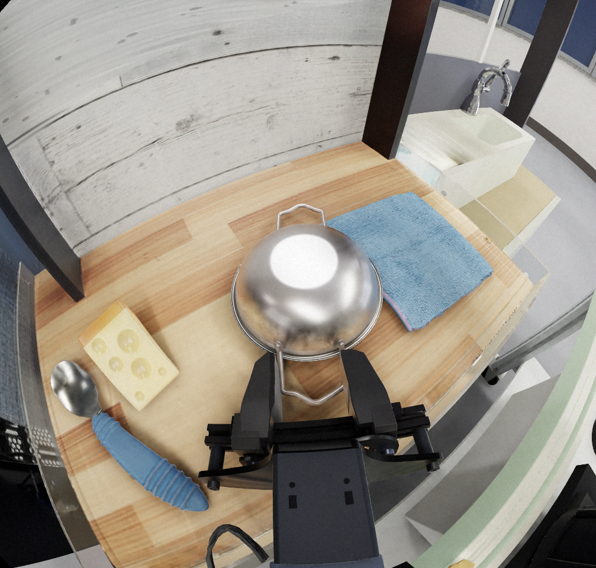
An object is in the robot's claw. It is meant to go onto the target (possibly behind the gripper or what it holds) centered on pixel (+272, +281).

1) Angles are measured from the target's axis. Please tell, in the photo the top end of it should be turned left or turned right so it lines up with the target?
right

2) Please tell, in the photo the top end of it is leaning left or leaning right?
left

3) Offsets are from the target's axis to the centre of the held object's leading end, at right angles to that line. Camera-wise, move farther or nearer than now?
Farther

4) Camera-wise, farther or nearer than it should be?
Nearer

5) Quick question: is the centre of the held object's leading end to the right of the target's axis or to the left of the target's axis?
Right

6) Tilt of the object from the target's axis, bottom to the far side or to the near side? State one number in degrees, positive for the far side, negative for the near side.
-1

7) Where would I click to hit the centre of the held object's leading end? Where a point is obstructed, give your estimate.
x=309, y=287

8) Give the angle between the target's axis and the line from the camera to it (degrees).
33°

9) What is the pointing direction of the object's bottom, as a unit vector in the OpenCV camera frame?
[0.00, 0.54, 0.84]

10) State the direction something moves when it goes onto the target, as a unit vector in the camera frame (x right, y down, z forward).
[-0.09, 0.53, 0.84]

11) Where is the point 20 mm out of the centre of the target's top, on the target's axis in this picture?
x=271, y=263

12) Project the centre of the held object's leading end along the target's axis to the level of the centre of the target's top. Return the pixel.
x=309, y=295

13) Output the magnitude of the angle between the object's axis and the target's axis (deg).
5°
